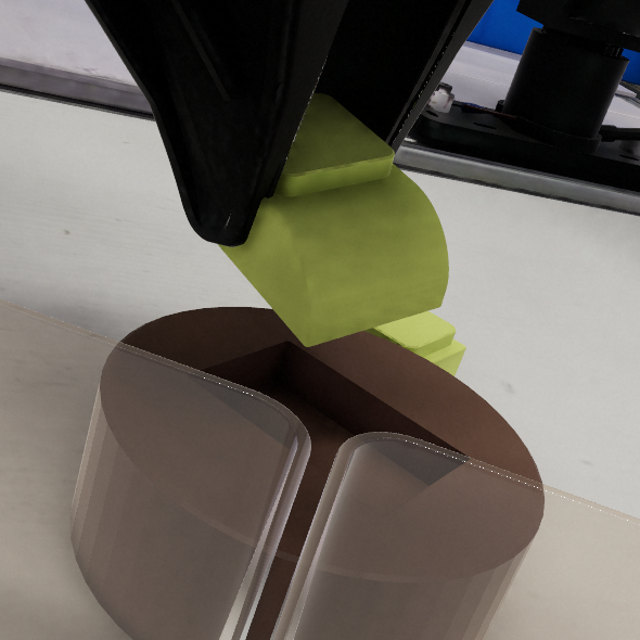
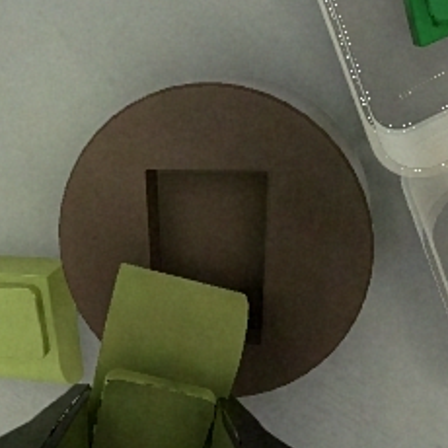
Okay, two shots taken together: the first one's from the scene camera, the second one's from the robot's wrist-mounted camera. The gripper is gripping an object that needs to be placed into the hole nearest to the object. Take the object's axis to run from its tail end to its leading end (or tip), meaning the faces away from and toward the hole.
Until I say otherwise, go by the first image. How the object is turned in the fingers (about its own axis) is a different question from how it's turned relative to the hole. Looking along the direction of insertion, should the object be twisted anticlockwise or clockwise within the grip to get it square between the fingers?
anticlockwise
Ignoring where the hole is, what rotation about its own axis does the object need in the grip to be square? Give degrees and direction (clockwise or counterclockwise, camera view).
12° counterclockwise
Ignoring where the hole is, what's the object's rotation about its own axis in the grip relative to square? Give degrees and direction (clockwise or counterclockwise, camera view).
12° clockwise
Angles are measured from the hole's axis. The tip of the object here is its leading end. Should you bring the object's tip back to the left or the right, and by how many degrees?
The left, 5°
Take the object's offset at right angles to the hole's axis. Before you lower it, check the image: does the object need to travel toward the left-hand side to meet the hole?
No
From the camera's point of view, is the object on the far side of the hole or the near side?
The far side
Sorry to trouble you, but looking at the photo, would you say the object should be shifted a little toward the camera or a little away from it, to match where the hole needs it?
toward
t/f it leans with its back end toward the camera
true
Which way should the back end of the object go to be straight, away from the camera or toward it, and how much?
Away from the camera, 14 degrees.
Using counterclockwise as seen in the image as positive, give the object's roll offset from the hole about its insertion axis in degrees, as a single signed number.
-16
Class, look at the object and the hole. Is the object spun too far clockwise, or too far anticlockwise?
clockwise
